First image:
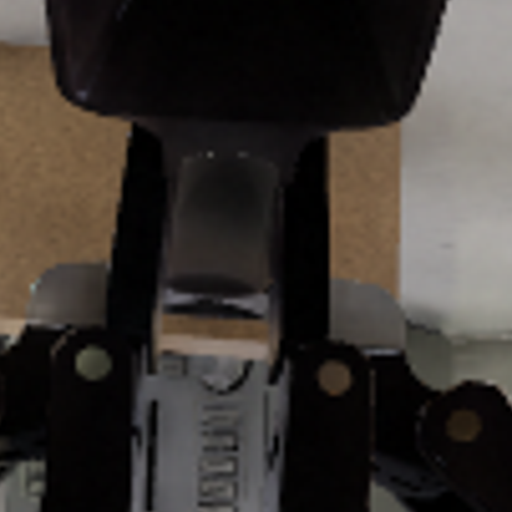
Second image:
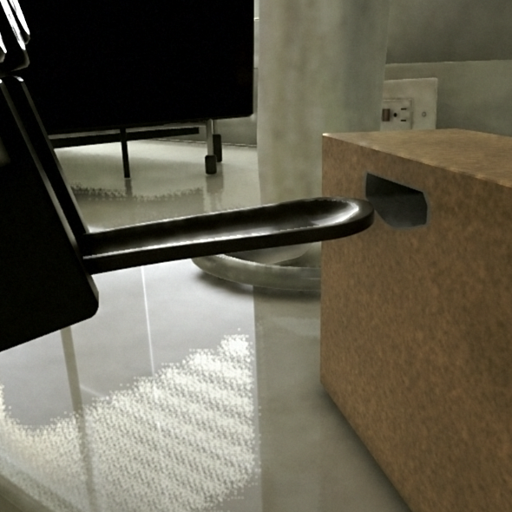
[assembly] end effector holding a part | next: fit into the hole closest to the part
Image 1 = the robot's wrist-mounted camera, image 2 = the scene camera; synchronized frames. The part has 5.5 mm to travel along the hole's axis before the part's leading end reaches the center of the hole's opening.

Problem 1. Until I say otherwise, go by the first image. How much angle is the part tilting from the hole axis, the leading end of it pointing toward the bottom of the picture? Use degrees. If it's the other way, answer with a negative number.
7.5
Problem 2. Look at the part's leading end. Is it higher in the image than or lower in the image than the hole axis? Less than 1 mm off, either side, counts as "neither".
neither
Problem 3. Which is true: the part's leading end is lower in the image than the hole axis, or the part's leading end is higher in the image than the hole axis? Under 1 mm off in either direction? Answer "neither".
neither
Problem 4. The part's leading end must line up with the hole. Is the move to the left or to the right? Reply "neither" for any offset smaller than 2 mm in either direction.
neither
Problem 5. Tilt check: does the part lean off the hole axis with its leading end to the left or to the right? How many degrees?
0.2 deg left
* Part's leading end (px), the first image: (208, 293)
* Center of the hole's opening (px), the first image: (212, 298)
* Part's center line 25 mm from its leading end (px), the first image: (211, 258)
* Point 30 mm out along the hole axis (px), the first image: (215, 275)
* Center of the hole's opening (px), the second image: (392, 204)
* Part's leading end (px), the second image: (369, 207)
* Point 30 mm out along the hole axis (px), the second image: (245, 214)
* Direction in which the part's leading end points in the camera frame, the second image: [0.95, -0.23, 0.20]
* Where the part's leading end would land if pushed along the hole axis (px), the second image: (395, 206)
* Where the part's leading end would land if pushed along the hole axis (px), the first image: (208, 297)
